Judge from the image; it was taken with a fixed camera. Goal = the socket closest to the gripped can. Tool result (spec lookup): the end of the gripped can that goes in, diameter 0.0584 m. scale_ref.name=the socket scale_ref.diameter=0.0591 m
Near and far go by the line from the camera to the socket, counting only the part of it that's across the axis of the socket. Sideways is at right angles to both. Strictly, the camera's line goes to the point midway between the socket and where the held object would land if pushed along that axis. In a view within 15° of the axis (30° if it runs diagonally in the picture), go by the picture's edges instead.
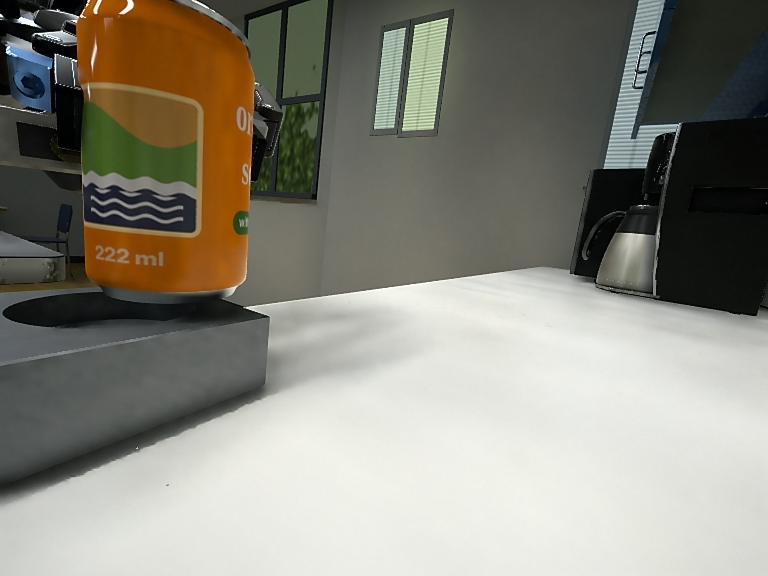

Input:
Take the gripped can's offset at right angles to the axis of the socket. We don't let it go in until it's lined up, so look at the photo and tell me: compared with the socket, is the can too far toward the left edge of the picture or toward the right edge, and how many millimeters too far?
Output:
Toward the right edge, 21 mm
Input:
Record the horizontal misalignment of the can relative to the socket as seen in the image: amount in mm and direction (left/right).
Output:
21 mm right
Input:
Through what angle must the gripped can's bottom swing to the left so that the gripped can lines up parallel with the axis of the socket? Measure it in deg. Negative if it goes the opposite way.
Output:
1
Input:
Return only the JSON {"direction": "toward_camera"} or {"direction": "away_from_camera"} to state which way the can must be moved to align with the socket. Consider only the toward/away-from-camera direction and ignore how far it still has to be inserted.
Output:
{"direction": "toward_camera"}
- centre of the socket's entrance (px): [111, 306]
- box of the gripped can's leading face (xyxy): [102, 280, 234, 304]
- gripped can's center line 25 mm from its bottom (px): [174, 233]
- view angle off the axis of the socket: 76 degrees
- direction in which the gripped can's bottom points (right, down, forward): [-0.11, 0.98, 0.17]
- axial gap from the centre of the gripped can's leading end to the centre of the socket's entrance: 6 mm
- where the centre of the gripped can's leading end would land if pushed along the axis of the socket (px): [173, 304]
